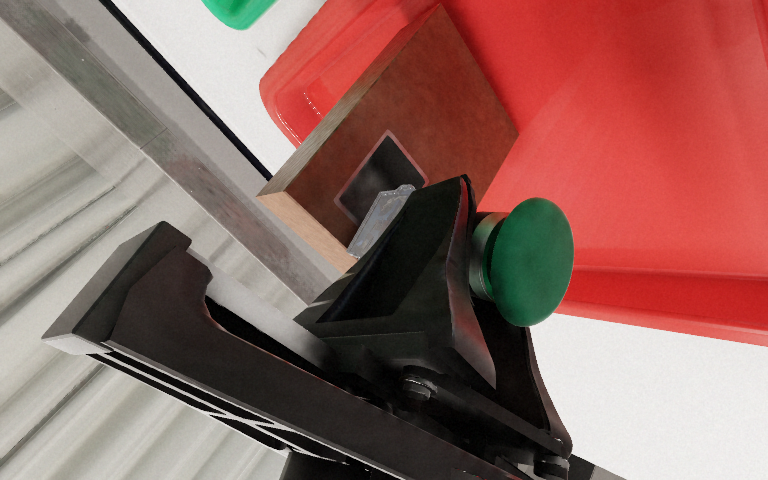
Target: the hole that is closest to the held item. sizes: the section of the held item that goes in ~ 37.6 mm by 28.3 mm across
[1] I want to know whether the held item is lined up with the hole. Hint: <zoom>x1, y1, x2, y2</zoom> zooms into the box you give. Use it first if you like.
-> <zoom>210, 50, 570, 410</zoom>
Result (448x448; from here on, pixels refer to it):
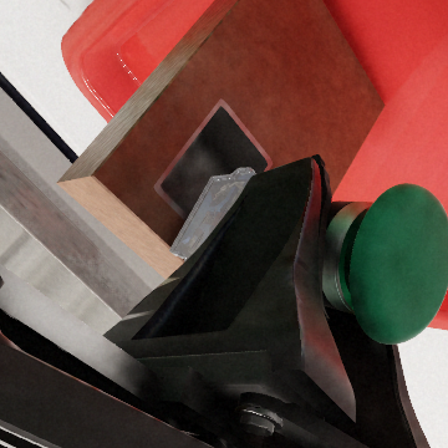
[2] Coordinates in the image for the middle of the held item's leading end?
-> [217, 234]
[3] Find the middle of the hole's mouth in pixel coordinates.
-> [218, 174]
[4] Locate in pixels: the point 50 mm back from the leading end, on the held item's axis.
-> [331, 252]
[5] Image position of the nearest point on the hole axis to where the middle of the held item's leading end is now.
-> [221, 173]
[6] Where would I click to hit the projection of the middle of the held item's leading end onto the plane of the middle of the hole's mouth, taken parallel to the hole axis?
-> [215, 234]
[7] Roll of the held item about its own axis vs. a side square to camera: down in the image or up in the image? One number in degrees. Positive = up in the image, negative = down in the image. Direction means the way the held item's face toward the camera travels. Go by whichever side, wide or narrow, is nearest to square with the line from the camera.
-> 24
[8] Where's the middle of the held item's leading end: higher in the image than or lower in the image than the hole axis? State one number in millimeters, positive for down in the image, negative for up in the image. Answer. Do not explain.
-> 21.1
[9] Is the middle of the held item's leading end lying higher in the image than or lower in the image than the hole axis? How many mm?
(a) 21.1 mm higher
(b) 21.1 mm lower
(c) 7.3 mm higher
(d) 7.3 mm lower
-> b
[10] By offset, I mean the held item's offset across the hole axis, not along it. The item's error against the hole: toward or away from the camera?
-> Toward
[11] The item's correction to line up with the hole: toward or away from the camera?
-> Away
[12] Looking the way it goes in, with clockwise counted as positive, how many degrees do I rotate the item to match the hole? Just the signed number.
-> +8
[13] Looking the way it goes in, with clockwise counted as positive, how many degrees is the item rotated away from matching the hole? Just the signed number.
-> -8
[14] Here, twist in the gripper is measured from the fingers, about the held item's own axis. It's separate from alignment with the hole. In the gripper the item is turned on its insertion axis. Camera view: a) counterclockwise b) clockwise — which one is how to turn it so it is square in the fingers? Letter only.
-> b
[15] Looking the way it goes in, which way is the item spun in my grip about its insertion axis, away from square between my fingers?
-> Counterclockwise
